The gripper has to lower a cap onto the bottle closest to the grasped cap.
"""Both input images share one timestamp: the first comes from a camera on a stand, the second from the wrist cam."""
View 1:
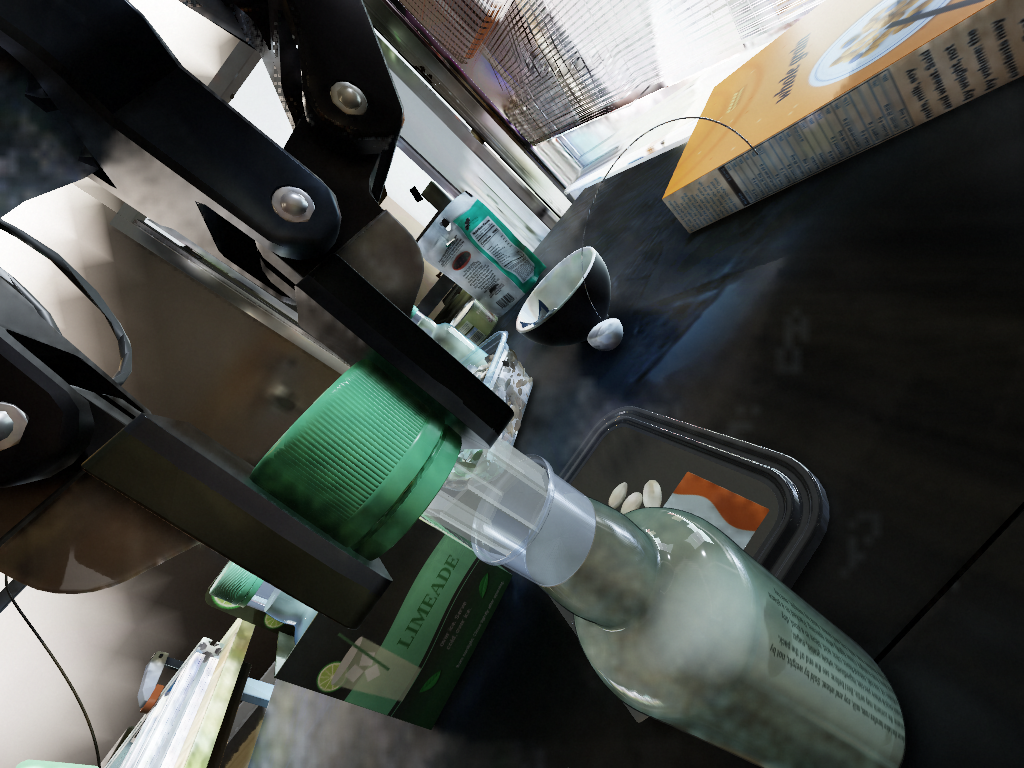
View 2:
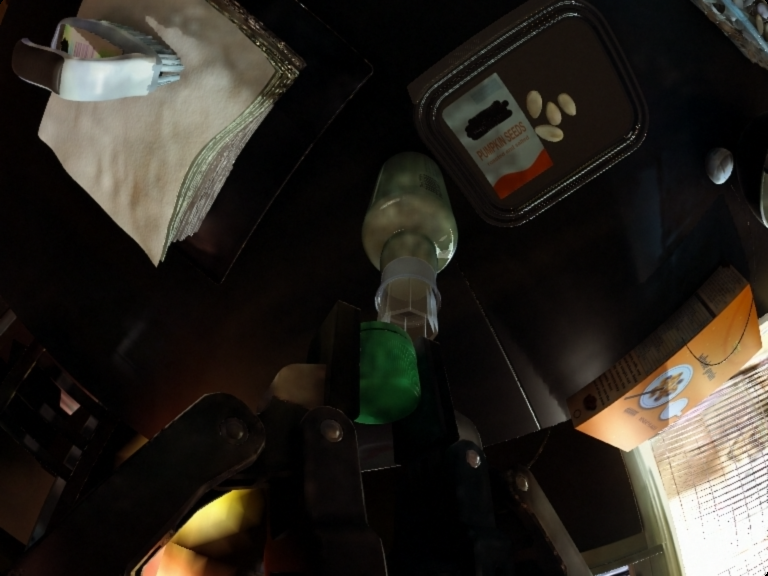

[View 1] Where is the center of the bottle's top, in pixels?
(454, 469)
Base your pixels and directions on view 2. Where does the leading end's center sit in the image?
(374, 349)
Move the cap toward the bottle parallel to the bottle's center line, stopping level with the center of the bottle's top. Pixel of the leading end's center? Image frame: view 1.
(446, 512)
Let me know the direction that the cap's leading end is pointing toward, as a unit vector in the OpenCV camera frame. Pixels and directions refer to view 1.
[0.71, 0.65, 0.25]
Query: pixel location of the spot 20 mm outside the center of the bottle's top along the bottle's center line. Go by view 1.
(368, 414)
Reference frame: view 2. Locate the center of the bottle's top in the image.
(407, 331)
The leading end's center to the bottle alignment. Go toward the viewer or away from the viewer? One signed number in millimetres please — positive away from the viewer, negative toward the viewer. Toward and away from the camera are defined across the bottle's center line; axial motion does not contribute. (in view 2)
-2.3
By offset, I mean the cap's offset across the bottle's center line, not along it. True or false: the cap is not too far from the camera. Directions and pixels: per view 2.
False
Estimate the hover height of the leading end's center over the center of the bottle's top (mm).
7.3
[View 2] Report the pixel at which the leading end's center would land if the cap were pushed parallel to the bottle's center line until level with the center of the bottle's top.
(376, 333)
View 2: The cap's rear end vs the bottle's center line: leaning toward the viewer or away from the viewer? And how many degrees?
1° toward
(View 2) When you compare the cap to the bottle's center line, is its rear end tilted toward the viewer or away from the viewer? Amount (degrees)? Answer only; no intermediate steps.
1° toward
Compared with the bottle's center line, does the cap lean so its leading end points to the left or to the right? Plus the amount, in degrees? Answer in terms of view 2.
8° left
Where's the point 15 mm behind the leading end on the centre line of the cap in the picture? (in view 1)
(340, 438)
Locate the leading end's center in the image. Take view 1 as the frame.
(412, 492)
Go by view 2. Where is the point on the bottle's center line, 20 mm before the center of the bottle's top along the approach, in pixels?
(405, 378)
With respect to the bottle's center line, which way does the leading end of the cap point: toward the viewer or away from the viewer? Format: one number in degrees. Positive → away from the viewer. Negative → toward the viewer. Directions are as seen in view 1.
-5
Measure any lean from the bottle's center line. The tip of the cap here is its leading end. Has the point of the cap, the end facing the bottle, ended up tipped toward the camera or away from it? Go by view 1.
Toward the camera
